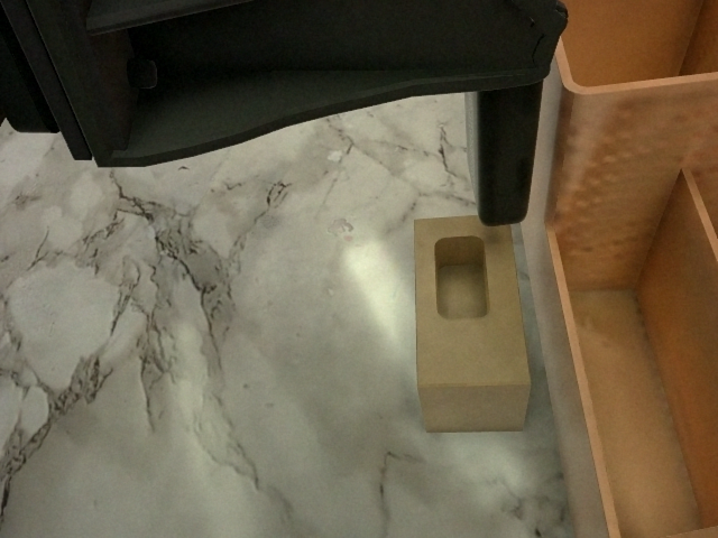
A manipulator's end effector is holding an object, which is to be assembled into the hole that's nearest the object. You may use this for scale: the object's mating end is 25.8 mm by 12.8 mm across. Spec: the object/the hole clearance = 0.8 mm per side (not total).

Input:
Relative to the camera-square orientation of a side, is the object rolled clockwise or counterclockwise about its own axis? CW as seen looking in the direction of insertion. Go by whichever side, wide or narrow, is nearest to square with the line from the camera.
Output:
Counterclockwise
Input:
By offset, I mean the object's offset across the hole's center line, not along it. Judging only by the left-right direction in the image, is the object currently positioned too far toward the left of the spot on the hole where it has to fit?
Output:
No
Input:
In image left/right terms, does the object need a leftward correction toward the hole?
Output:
Yes
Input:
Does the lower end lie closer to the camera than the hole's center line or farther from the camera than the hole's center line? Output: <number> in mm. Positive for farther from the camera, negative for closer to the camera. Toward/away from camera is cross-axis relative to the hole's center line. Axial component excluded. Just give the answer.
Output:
15.0
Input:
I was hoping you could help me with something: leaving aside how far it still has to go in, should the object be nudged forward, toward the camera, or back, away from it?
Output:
forward
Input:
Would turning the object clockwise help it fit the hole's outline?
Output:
Yes.
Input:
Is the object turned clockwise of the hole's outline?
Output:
No.
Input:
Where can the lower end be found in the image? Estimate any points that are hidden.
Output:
(496, 193)
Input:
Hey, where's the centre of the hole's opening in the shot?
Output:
(461, 275)
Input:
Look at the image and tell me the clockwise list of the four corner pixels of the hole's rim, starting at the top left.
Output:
(433, 238), (483, 234), (491, 317), (437, 319)
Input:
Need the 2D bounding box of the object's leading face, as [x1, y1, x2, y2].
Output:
[466, 157, 528, 231]
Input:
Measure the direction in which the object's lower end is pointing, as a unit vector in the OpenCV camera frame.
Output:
[0.16, 0.56, 0.81]
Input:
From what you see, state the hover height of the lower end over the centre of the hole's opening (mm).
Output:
17.4
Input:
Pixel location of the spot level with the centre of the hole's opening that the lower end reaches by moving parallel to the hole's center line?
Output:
(494, 232)
